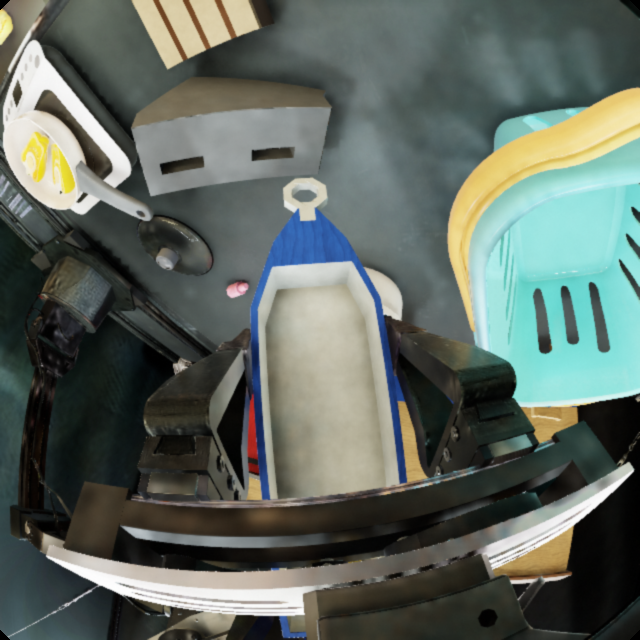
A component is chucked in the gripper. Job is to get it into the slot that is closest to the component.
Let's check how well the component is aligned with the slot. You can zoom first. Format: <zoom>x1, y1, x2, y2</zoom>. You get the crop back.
<zoom>180, 100, 380, 300</zoom>
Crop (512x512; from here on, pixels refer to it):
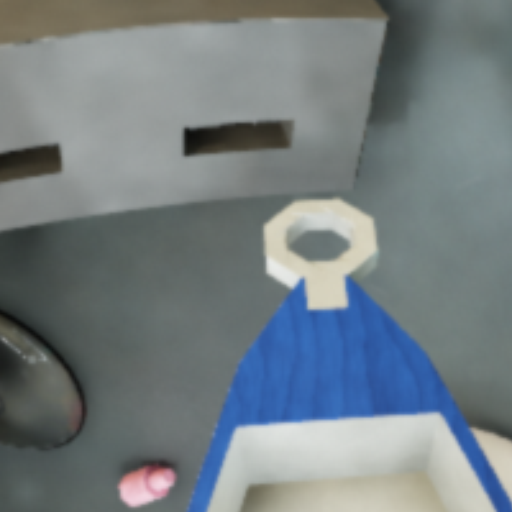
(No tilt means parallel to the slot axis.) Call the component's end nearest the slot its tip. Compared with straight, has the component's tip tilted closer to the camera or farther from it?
Closer to the camera.
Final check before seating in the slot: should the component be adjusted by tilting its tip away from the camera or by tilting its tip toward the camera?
It should be adjusted by tilting its tip 1.6° away from the camera.
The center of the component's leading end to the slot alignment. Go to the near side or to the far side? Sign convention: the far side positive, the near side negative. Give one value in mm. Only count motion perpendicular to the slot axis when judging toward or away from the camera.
-10.1
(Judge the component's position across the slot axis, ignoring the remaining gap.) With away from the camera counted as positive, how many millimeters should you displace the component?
-10.1 mm
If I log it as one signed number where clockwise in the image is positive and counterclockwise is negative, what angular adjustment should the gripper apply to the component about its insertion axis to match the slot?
8.0°
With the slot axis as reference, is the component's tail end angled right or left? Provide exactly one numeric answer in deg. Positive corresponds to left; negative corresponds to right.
10.7
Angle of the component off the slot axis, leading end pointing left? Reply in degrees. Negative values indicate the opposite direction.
-10.7
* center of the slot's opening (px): [238, 137]
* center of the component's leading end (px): [316, 208]
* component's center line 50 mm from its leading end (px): [333, 377]
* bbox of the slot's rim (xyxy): [183, 119, 294, 156]
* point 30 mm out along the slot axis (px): [261, 207]
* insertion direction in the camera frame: [-0.27, -0.88, 0.39]
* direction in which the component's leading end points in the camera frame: [-0.10, -0.93, 0.34]
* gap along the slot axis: 25.3 mm
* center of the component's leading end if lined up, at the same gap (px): [257, 195]
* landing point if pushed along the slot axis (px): [293, 150]
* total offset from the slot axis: 15.7 mm
